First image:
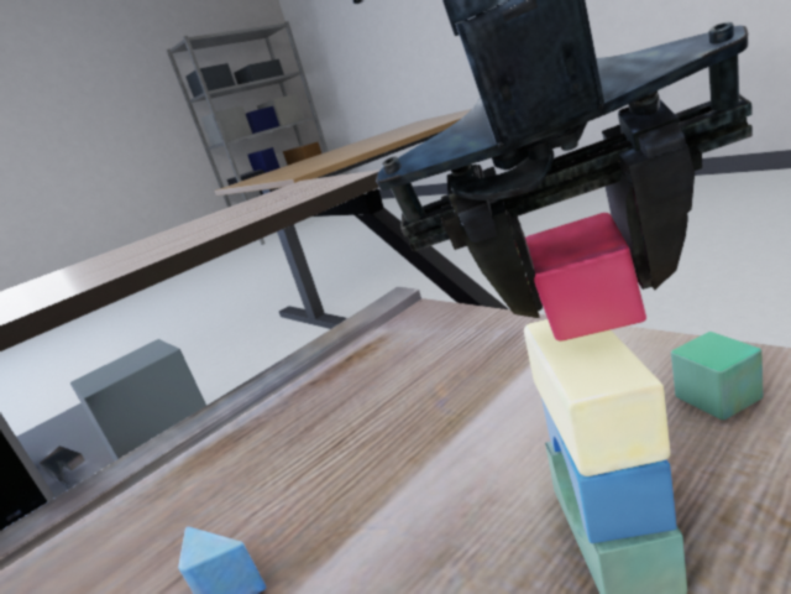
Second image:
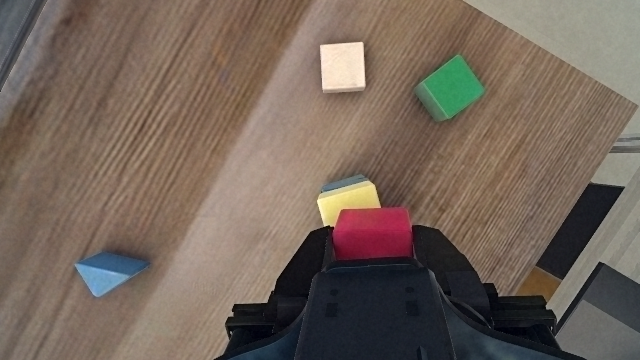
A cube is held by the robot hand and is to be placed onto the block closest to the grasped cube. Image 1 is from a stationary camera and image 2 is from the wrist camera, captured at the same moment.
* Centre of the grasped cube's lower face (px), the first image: [592, 309]
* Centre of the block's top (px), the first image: [582, 348]
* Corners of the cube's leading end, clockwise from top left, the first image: [546, 298], [627, 276], [648, 322], [554, 344]
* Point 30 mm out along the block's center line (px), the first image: [570, 271]
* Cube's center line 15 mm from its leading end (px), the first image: [582, 275]
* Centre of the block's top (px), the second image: [361, 249]
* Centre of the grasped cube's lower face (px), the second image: [375, 237]
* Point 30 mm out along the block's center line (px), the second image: [367, 268]
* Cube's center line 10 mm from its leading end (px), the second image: [375, 246]
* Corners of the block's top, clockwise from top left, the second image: [317, 199], [373, 183], [405, 299], [349, 313]
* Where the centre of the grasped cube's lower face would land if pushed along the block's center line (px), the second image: [373, 232]
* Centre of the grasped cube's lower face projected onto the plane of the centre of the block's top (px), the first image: [596, 335]
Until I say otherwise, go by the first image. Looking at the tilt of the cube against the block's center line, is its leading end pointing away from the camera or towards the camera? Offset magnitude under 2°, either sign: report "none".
Away
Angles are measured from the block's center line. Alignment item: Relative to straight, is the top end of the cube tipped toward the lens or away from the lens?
The top end is tipped 9.9° toward the lens.
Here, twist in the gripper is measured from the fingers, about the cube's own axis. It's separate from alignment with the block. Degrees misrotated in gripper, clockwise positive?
+2.3°
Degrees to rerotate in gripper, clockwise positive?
-2.3°
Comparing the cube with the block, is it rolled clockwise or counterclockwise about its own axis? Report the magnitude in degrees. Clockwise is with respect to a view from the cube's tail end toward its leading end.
12.1° clockwise
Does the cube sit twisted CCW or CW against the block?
It sits twisted 12.1° CW.
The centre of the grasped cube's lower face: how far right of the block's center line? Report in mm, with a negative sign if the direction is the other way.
5.5
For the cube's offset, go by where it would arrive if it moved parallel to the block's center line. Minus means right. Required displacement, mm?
5.5 mm
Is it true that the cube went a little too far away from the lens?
Yes
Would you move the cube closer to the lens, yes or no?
Yes
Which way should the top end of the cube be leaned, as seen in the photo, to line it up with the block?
Right
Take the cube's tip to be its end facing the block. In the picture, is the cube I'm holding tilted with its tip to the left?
No
